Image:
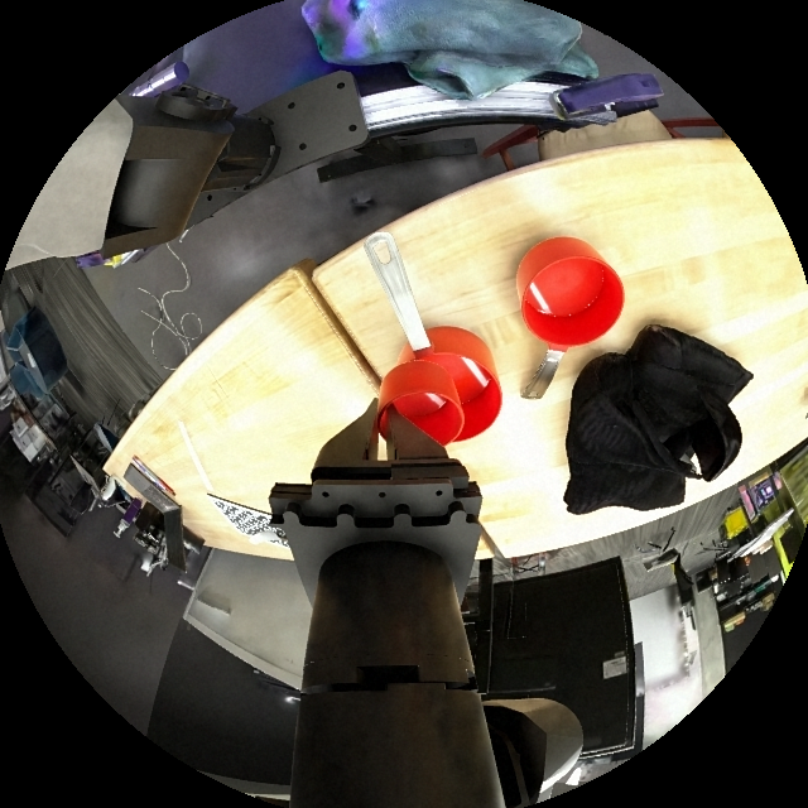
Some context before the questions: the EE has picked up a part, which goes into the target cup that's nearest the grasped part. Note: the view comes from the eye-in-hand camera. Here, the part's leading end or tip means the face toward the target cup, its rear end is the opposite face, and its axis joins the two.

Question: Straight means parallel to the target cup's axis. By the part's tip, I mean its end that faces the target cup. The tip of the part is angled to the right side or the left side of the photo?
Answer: It is angled to the left side.
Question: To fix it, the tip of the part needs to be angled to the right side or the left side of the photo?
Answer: It needs to be angled to the right side.
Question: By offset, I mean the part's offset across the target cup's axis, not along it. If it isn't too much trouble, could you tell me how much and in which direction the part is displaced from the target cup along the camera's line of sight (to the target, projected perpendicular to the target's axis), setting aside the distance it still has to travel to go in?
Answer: 17.6 mm toward the camera
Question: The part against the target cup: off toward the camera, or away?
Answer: toward the camera
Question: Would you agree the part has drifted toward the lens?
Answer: Yes
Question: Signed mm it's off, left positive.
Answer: 20.7 mm
